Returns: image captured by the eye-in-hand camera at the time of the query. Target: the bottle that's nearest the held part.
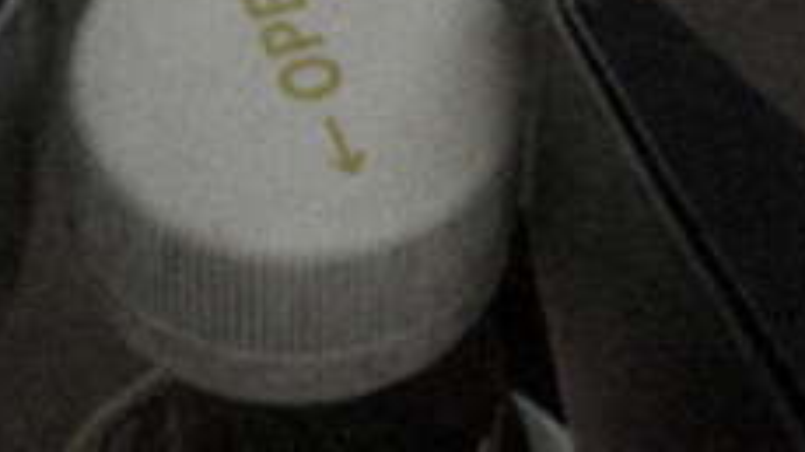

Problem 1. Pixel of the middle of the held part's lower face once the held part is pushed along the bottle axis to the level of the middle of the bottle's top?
(291, 336)
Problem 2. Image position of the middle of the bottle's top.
(337, 361)
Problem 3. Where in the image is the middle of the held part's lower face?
(293, 208)
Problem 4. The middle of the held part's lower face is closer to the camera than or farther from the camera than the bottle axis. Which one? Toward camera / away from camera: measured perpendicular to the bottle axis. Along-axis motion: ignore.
Farther
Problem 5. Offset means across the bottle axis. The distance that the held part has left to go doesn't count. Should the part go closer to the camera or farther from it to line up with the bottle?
Closer
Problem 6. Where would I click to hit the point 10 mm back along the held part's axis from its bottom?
(293, 111)
